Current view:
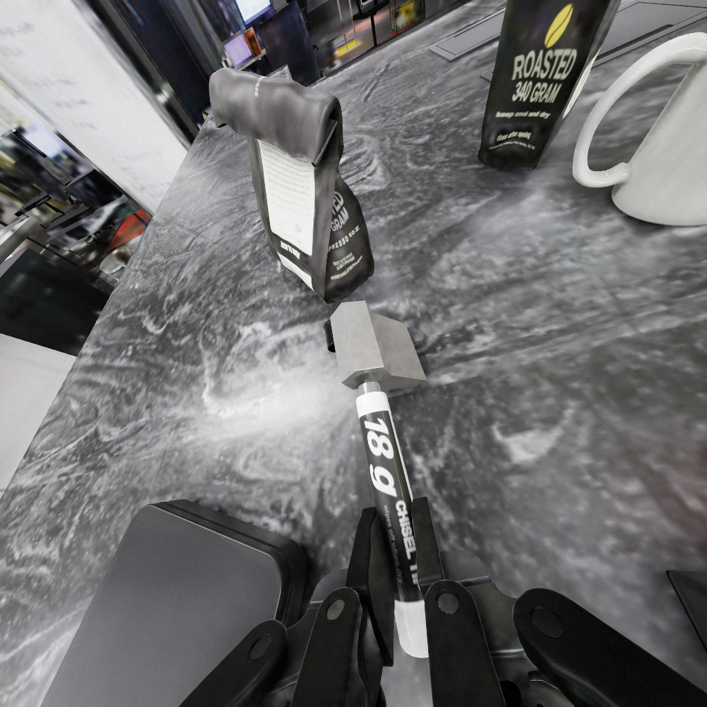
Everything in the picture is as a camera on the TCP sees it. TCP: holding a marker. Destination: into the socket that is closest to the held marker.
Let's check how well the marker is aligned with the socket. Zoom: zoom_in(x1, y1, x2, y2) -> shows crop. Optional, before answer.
zoom_in(270, 350, 430, 510)
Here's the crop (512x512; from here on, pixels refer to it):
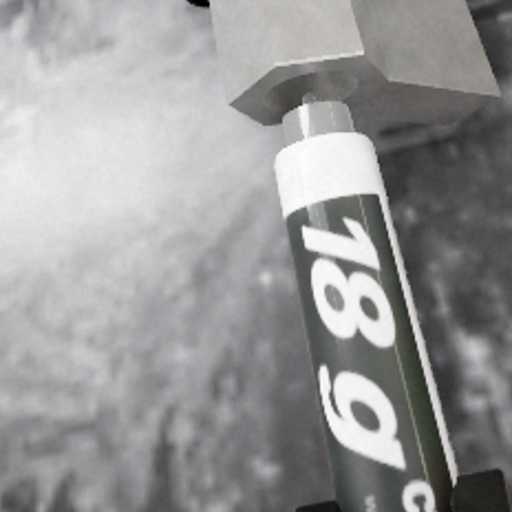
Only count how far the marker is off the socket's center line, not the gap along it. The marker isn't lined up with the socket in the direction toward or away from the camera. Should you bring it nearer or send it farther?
Farther
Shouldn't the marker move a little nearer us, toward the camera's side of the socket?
No
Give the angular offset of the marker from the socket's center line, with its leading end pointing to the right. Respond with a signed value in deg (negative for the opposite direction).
0
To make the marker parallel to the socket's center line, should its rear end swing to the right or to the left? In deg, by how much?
0 degrees
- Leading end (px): (310, 92)
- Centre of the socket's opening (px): (310, 93)
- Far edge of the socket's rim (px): (314, 110)
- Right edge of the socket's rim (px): (357, 82)
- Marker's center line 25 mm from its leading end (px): (340, 229)
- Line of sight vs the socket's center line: 67 degrees
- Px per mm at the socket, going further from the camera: 2.0
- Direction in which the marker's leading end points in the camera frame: [-0.17, -0.85, 0.49]
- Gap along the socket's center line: 1.9 mm
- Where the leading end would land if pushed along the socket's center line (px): (307, 83)
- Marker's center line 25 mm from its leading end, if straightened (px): (341, 229)
